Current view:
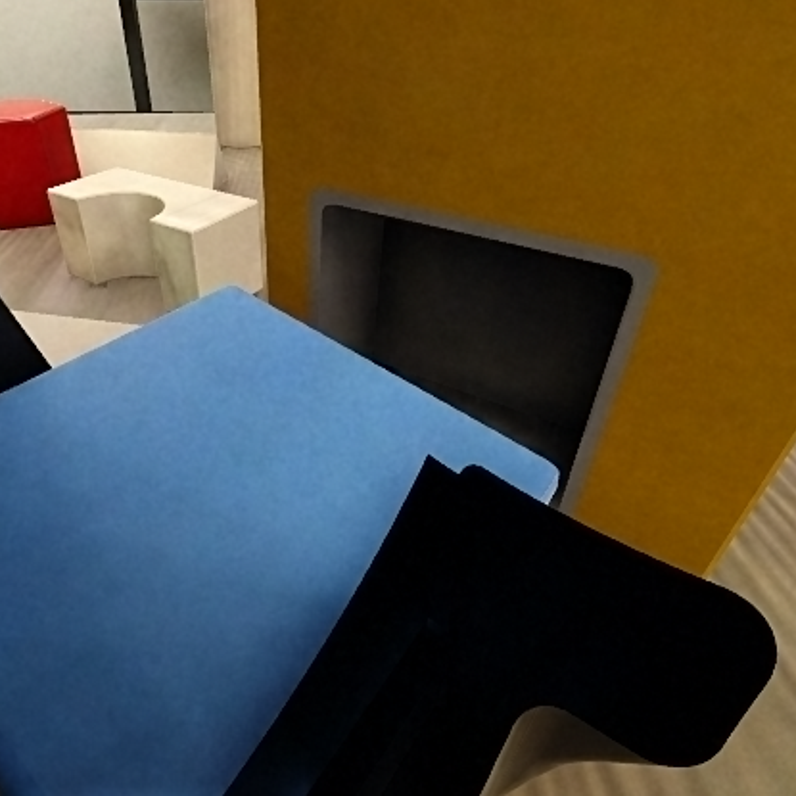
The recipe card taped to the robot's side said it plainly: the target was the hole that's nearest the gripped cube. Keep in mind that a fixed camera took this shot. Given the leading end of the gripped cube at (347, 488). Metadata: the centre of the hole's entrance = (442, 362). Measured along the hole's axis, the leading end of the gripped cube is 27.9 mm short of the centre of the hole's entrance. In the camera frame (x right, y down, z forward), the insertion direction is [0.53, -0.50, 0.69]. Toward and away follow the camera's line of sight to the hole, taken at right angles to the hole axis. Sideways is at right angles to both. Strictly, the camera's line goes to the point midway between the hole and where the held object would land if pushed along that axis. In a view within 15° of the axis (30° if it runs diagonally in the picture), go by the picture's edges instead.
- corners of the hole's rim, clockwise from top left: (320, 201), (644, 272), (555, 513), (317, 416)
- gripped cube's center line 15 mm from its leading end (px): (216, 605)
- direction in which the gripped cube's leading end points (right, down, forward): [0.65, -0.44, 0.62]
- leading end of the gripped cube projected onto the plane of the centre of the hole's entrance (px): (463, 342)
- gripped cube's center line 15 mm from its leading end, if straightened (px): (239, 623)

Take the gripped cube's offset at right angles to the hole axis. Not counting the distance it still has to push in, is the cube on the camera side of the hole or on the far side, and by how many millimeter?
On the camera side, 4.3 mm.

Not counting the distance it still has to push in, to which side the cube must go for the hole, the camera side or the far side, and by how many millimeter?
To the far side, 4.3 mm.

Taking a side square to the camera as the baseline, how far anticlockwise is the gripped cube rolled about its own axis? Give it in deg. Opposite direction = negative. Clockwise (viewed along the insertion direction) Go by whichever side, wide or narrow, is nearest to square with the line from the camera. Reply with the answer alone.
23

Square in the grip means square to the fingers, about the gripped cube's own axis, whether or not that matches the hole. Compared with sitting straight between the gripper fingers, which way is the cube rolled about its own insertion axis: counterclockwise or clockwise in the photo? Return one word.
clockwise

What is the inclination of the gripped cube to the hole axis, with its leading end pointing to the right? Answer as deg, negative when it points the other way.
8

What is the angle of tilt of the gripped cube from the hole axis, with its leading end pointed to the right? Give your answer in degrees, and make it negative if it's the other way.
8

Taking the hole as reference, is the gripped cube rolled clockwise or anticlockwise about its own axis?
clockwise

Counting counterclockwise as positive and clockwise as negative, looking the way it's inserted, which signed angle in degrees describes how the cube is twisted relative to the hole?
-6°

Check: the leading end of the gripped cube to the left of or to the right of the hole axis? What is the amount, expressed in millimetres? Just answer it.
0.5 mm right
